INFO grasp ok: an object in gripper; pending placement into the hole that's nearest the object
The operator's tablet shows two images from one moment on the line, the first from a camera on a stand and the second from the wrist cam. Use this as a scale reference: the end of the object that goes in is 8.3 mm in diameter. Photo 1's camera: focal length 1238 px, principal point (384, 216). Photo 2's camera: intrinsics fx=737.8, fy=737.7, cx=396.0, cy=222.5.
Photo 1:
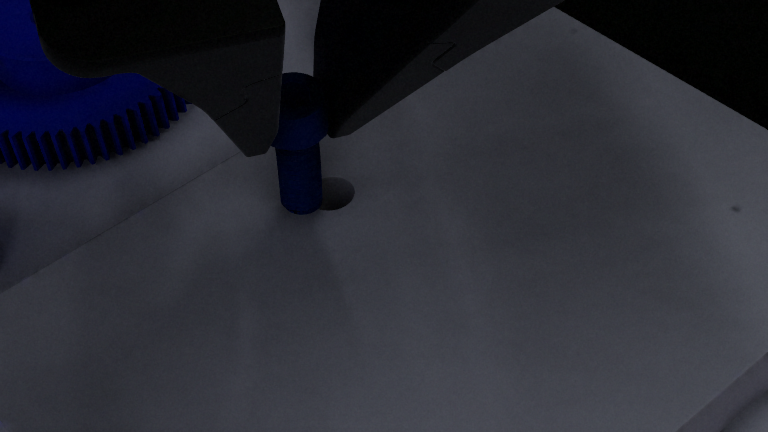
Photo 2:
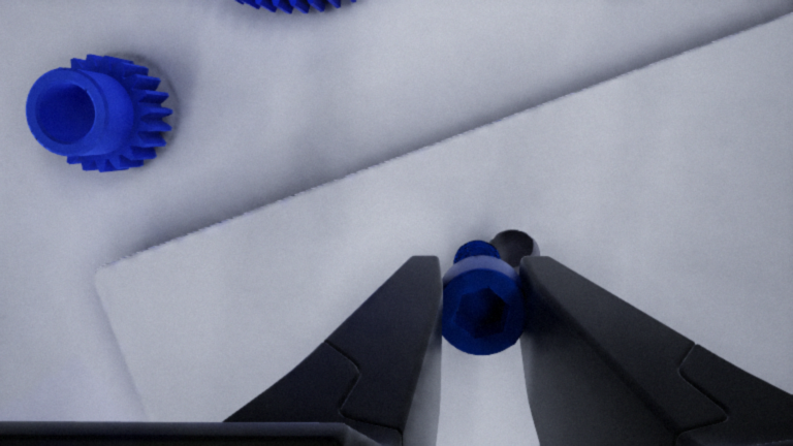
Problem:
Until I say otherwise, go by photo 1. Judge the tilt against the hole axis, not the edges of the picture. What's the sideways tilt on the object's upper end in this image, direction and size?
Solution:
Right, 3°
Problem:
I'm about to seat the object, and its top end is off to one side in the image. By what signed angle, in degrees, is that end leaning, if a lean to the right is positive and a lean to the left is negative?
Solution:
3°
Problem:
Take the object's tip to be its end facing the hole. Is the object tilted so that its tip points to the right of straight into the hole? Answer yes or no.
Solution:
no
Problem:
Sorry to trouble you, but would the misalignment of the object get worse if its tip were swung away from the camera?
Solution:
Yes
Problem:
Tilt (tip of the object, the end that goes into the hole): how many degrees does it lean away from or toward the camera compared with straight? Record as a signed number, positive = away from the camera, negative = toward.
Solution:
4°
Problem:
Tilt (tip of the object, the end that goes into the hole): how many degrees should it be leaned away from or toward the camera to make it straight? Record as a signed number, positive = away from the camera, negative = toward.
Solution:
-4°
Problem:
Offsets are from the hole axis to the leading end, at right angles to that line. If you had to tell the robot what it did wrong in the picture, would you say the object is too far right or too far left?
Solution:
I'd say it's too far left.
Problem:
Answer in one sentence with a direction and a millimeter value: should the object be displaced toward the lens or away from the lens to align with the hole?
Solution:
It should be displaced 2.2 mm away from the lens.
